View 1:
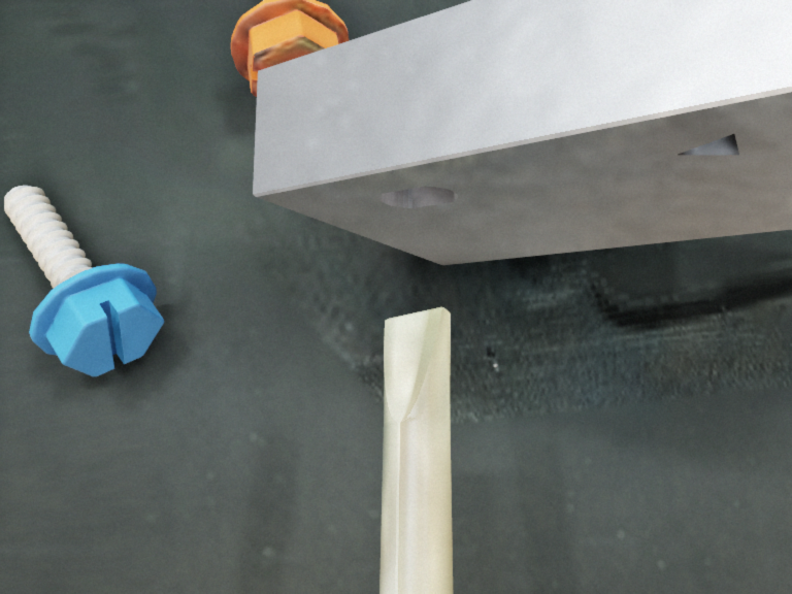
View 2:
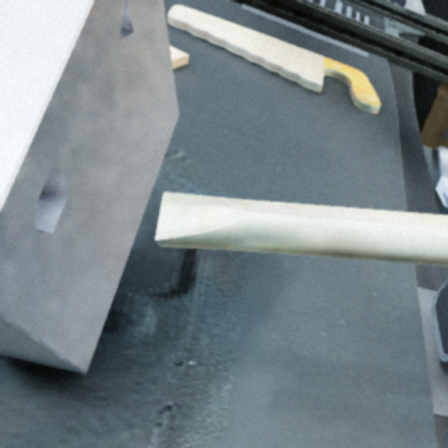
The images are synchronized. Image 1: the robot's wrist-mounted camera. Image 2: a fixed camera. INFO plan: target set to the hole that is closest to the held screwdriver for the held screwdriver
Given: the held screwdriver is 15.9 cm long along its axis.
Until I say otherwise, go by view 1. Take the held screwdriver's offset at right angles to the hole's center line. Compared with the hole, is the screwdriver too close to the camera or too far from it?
Too close
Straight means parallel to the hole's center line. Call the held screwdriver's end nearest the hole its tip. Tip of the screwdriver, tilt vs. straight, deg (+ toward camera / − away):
-15°
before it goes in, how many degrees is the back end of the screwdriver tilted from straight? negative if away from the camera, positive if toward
+15°
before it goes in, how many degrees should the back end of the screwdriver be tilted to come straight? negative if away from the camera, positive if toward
-15°
